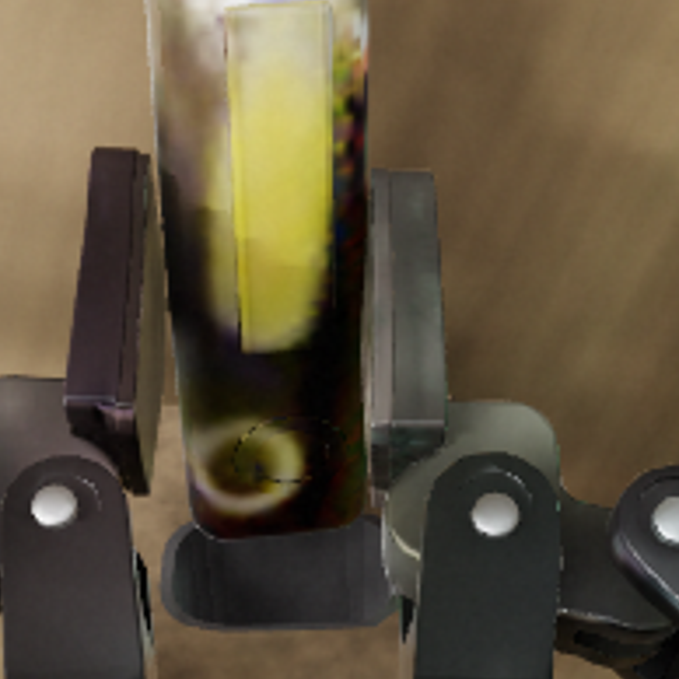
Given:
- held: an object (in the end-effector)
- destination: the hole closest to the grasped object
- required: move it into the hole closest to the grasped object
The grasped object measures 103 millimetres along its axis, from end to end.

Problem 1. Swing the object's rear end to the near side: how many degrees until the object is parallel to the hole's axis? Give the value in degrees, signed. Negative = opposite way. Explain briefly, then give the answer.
If it were straight, the object would be seen about 45° from end-on
It's seen about 46° from end-on
Its rear end leans 46 - 45 = 1° to the far side, so its leading end points to the near side
=> 1

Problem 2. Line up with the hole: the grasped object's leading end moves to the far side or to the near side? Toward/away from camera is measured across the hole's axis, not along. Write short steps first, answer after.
Leading end at (277, 515), hole at (283, 570)
Gap along the axis ≈ 2.3 mm
Pushed straight in, it lands at (278, 525)
Its miss has a component of 44.6 px to the far side
Scale that way ≈ 4.83 px/mm
Offset = 44.6 / 4.83 = 9.2 mm
=> near side

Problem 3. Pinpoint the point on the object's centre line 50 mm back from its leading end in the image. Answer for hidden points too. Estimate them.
(264, 222)

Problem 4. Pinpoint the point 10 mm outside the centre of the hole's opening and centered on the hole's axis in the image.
(280, 521)

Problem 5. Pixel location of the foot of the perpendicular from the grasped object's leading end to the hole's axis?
(282, 559)

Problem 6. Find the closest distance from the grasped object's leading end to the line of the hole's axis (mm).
9.2 mm
